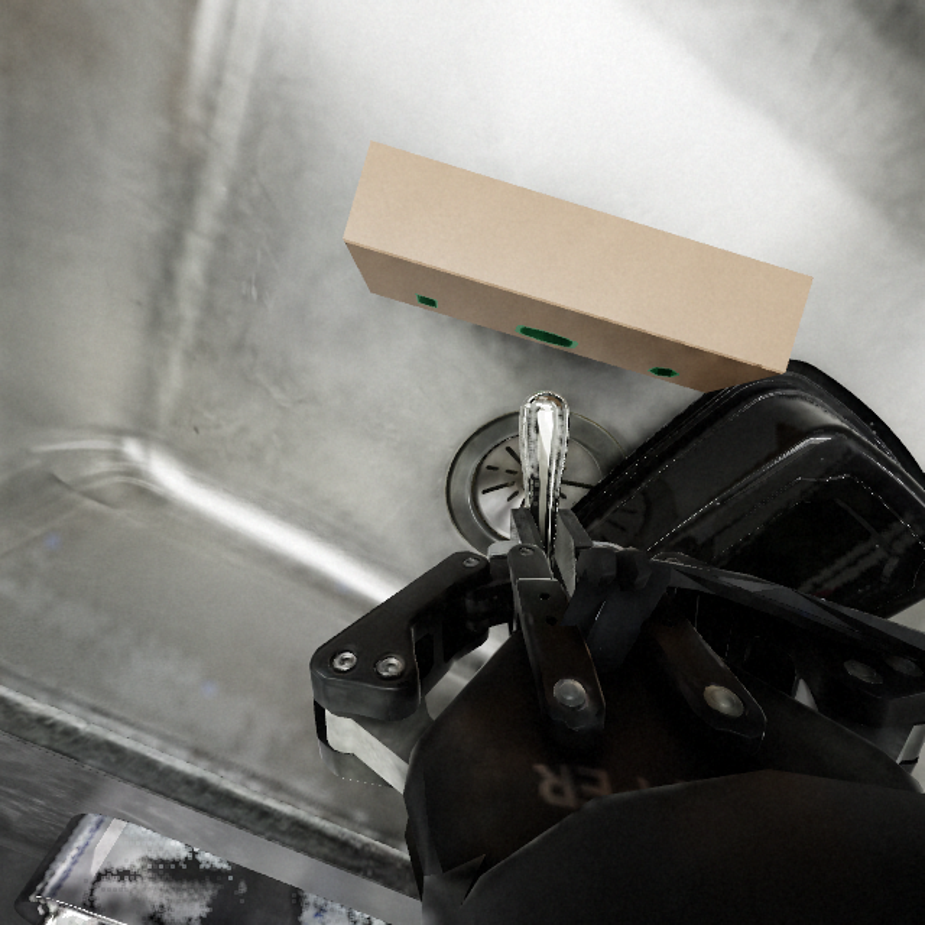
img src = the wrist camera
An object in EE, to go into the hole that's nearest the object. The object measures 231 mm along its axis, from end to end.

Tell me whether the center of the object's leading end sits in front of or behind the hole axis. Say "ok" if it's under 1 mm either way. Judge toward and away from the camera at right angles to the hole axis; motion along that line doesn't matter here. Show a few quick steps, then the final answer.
Leading end at (544, 390), hole at (546, 337)
Gap along the axis ≈ 20.0 mm
Pushed straight in, it lands at (558, 343)
Its miss has a component of 3.5 px away from the viewer
Scale that way ≈ 0.86 px/mm
Offset = 3.5 / 0.86 = 4.1 mm
So: behind

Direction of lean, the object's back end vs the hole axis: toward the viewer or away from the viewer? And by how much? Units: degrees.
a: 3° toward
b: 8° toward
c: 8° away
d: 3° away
c
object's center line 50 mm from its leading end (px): (541, 508)
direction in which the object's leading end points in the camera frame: [0.01, -0.99, -0.11]
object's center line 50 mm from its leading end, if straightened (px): (511, 505)
